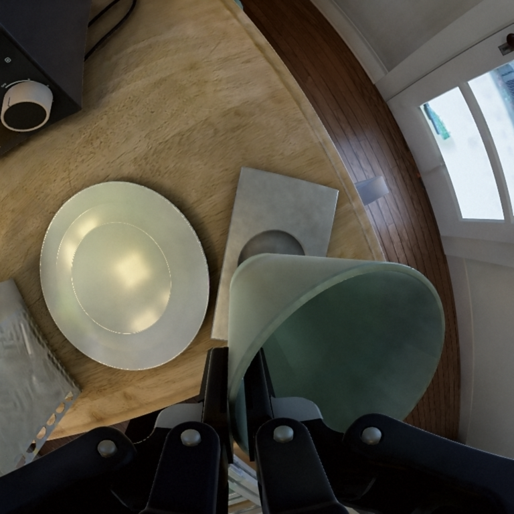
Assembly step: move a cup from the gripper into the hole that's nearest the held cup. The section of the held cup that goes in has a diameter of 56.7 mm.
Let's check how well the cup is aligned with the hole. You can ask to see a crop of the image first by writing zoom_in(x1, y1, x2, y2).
zoom_in(130, 120, 410, 400)
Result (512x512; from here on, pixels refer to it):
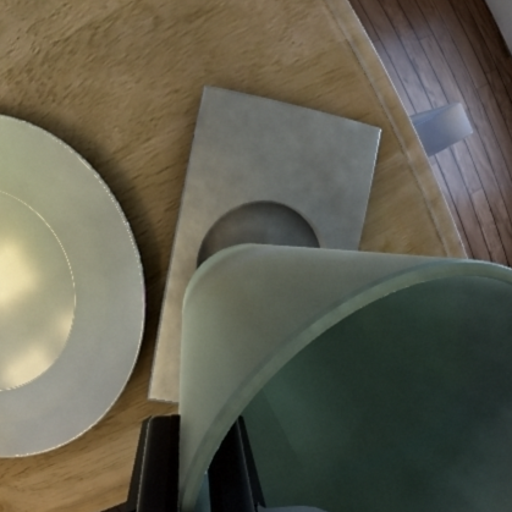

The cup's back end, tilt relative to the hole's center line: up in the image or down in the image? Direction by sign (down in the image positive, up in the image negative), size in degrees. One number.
2

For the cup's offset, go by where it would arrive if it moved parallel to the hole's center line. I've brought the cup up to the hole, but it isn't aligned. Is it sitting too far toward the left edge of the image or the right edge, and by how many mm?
The left edge, 8.1 mm

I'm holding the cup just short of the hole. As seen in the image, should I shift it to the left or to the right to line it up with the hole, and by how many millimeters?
To the right, 8.1 mm

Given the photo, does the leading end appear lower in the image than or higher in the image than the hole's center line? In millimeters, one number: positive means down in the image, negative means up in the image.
15.6

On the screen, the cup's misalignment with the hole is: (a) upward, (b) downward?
(b) downward
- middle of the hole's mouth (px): [264, 268]
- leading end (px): [246, 307]
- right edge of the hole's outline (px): [328, 267]
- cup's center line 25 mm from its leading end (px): [263, 325]
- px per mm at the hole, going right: 2.3
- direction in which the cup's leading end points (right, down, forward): [-0.22, -0.16, 0.96]

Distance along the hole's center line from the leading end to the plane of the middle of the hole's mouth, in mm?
Hard to tell when looking along the axis: about 0 to 21 mm. A look from the side would help.
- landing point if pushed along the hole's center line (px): [245, 304]
